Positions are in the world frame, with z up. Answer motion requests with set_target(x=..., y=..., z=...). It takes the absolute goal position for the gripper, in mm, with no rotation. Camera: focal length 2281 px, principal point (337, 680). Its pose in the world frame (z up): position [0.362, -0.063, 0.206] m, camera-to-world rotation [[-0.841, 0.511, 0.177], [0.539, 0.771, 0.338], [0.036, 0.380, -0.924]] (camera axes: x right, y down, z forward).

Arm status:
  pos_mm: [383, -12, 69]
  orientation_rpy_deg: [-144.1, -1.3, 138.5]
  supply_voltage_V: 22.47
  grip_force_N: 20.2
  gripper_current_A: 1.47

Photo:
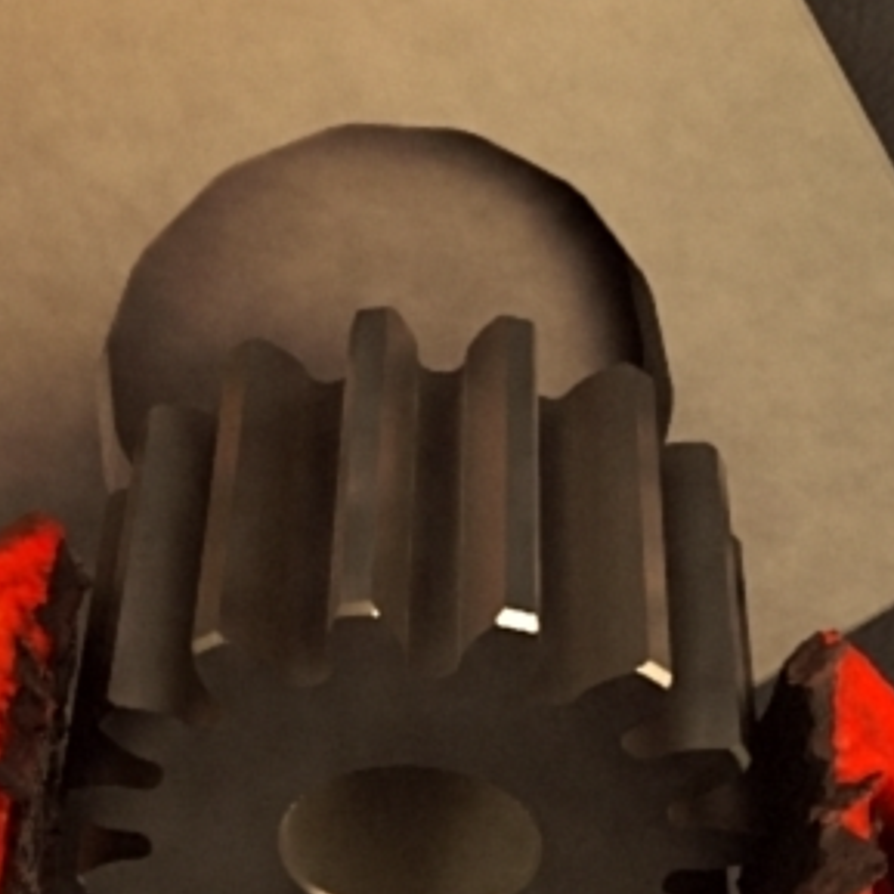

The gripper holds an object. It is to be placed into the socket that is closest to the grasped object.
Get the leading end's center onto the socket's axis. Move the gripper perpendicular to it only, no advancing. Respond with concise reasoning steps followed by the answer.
Now at [383, -12, 69]
Move by [1, 0, 0]
x: 383 + 1 = 384
y: -12 + 0 = -12
z: 69 + 0 = 69
Answer: set_target(x=384, y=-12, z=69)
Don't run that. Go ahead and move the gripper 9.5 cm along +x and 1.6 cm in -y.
set_target(x=478, y=-28, z=69)
